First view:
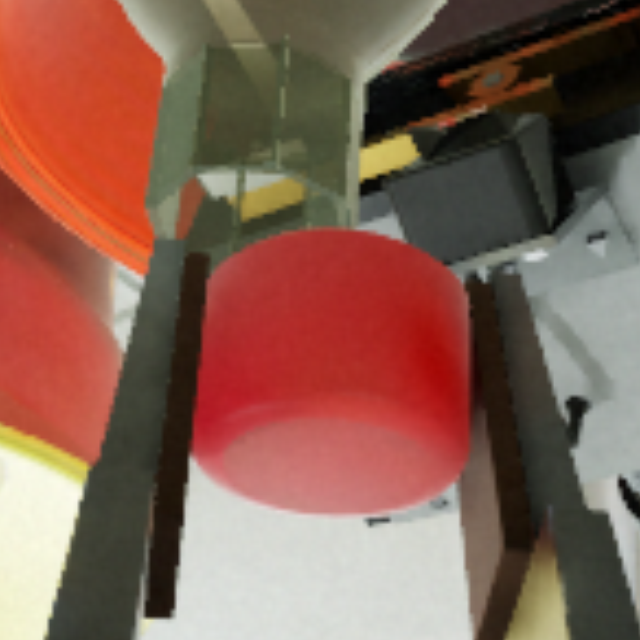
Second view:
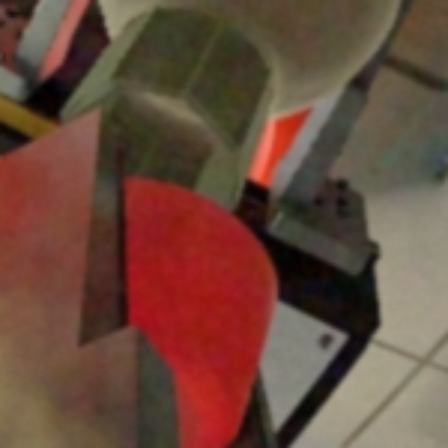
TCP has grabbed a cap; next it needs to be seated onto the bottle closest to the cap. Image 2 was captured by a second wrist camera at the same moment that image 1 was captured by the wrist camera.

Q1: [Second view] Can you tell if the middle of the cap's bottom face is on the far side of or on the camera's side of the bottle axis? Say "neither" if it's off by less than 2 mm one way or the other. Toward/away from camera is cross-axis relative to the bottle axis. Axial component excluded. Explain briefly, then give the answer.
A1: The second view: leading end at (161, 262), bottle at (147, 161)
The first view: leading end at (336, 295), bottle at (250, 227)
Let g be the gap along the axis, d the offset away from the second view's camera, and s the offset to the right in the second view
s ≈ 7.1 mm
In the second view it looks 11.0 mm out along the axis: 0.67 g + 0.74 d - 0.04 s = 11.0
In the first view it looks 10.8 mm across the axis (right is positive): 0.65 d + 0.76 s = 10.8
Solving: g = 7.7 mm, d = 8.3 mm
So: far side
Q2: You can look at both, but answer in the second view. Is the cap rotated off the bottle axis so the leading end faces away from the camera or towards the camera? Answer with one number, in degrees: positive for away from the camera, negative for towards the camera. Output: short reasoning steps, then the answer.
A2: If it were straight, the cap would be seen about 47° from end-on
It's seen about 48° from end-on
Its tail end leans 48 - 47 = 1° away from the camera, so its leading end points towards the camera
So: -1
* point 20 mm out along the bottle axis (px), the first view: (237, 369)
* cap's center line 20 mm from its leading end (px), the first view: (328, 445)
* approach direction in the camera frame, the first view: [0.11, -0.82, 0.56]
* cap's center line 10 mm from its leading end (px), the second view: (137, 318)
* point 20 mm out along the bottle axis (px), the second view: (95, 266)
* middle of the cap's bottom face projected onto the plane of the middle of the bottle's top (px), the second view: (177, 224)
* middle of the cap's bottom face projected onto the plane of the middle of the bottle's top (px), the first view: (339, 243)
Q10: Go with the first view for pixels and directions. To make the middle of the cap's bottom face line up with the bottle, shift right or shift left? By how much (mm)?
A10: left, 10.8 mm
